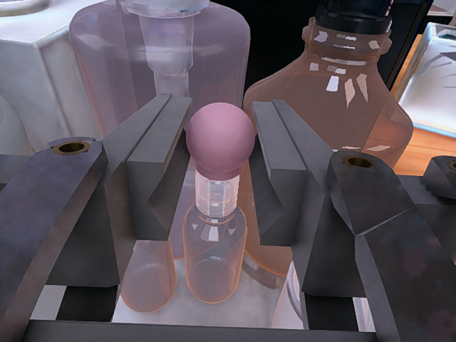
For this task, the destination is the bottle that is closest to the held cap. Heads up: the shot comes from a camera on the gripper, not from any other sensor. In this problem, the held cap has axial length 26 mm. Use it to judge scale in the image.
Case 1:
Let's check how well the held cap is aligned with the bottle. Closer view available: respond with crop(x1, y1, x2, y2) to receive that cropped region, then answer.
crop(170, 90, 280, 200)
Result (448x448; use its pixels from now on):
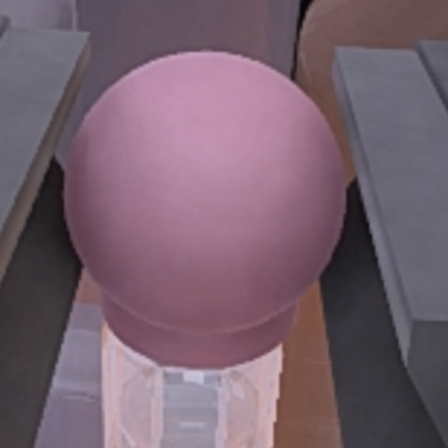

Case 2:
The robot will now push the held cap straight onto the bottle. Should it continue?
Yes. It's lined up and straight, so slide it straight on.

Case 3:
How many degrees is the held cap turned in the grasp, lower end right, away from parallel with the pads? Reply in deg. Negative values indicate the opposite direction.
-0.3

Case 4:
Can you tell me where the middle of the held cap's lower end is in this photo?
x=199, y=302

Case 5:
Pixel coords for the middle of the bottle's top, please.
x=194, y=316

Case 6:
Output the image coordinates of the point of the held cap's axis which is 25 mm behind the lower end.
x=211, y=78

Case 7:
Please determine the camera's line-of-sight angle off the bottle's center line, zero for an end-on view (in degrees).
48.2°

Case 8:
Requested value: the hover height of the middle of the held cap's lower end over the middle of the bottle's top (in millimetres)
2 mm

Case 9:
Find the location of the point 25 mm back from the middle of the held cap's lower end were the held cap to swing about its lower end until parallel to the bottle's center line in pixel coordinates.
x=210, y=79

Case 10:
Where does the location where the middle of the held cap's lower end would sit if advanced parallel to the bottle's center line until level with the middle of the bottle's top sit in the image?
x=199, y=315

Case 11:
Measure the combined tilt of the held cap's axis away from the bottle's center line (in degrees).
0.3°
